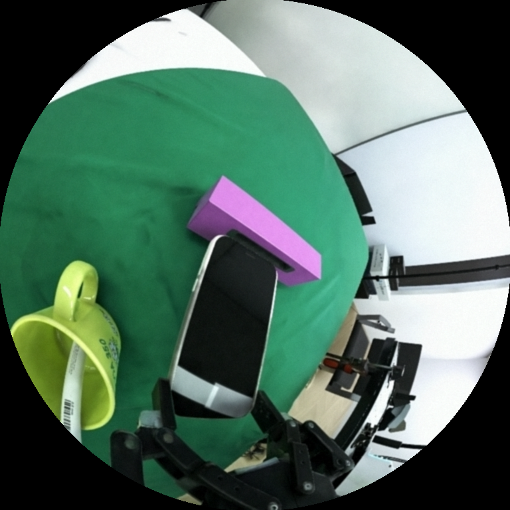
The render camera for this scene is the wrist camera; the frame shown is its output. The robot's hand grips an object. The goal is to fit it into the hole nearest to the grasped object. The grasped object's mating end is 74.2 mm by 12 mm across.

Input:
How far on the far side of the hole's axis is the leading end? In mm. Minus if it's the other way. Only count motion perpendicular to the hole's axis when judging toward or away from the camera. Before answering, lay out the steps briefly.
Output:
Leading end at (248, 251), hole at (263, 254)
Gap along the axis ≈ 9.8 mm
Pushed straight in, it lands at (250, 242)
Its miss has a component of 8.2 px closer to the camera
Scale that way ≈ 0.54 px/mm
Offset = 8.2 / 0.54 = 15.2 mm
So: -15.2
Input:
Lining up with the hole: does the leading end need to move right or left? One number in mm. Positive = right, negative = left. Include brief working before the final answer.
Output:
Leading end at (248, 251), hole at (263, 254)
Gap along the axis ≈ 9.8 mm
Pushed straight in, it lands at (250, 242)
Its miss has a component of 15.3 px left
Scale that way ≈ 1.0 px/mm
Offset = 15.3 / 1.0 = 15.3 mm
So: +15.3
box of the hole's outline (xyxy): [232, 233, 290, 269]
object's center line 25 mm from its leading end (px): (242, 274)
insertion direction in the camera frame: [0.19, -0.84, 0.51]
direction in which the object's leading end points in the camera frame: [0.19, -0.84, 0.52]
